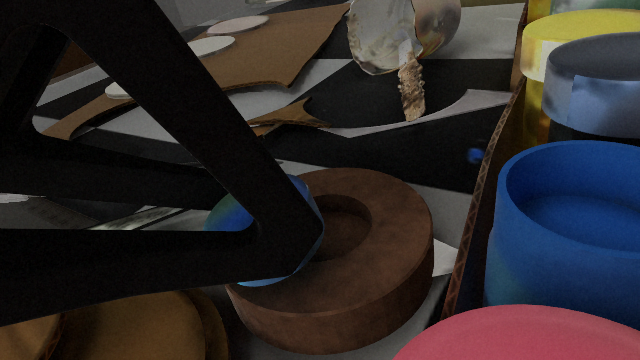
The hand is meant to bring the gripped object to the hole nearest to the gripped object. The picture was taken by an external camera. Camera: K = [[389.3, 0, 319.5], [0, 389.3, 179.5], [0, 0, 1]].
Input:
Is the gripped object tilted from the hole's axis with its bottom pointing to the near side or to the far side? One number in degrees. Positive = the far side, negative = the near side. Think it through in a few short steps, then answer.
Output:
If it were straight, the gripped object would be seen about 51° from end-on
It's seen about 51° from end-on
Its top leans 51 - 51 = 0°
Answer: 0
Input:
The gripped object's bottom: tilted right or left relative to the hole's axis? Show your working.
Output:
Bottom at (273,241)
10 mm back along its center line: (257,214)
If it were straight, that would be at (263,211)
The difference has a component of 6.7 px left
At about 4.06 px/mm, that's 6.7 / 4.06 = 1.7 mm
Its top leans asin(1.7 / 10) = 10° that way, so its bottom points right
Answer: Right
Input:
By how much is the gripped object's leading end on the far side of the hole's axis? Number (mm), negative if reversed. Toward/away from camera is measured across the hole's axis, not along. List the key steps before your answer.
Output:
Bottom at (273,241), hole at (321,224)
Gap along the axis ≈ 4.6 mm
Pushed straight in, it lands at (278,254)
Its miss has a component of 15.9 px to the near side
Scale that way ≈ 2.33 px/mm
Offset = 15.9 / 2.33 = 6.8 mm
Answer: -6.8
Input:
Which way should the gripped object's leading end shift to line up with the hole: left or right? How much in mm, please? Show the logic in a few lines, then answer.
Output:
Bottom at (273,241), hole at (321,224)
Gap along the axis ≈ 4.6 mm
Pushed straight in, it lands at (278,254)
Its miss has a component of 49.6 px left
Scale that way ≈ 3.61 px/mm
Offset = 49.6 / 3.61 = 13.7 mm
Answer: Right, 13.7 mm
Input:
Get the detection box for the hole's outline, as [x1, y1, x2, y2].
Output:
[271, 194, 372, 262]
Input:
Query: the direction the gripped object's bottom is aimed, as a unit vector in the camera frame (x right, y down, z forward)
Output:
[0.34, 0.76, 0.56]
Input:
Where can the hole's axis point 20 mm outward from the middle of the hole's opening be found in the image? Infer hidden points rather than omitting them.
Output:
(306,166)
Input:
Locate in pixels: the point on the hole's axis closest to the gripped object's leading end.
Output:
(318,212)
